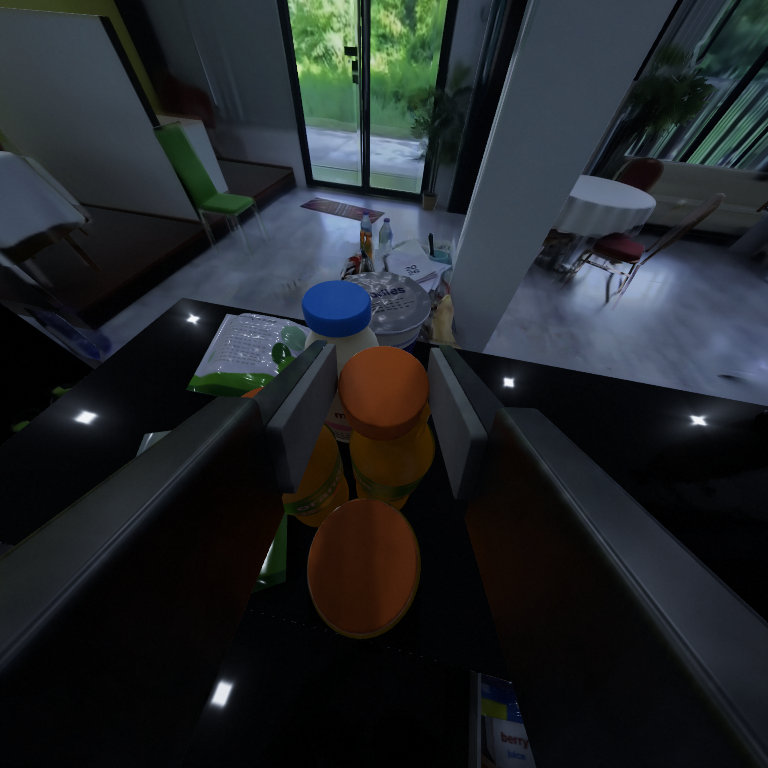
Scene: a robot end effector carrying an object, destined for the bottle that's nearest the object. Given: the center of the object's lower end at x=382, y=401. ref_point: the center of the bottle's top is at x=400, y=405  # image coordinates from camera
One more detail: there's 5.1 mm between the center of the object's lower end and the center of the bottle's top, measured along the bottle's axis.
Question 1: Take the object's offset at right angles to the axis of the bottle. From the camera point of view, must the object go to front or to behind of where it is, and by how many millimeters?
To behind, 2.9 mm

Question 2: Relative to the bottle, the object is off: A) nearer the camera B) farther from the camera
A

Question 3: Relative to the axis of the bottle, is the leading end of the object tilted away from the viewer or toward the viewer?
away

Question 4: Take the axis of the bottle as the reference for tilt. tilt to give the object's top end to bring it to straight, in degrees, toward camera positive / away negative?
-10°

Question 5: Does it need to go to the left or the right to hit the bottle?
right

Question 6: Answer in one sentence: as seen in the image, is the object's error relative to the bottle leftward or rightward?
Its error is leftward.
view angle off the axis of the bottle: 32°
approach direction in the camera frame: [-0.06, 0.59, 0.81]
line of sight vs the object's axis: 22°
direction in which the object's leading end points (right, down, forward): [-0.03, 0.44, 0.90]
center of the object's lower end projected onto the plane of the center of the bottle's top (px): x=382, y=408
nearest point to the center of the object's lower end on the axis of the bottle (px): x=401, y=398
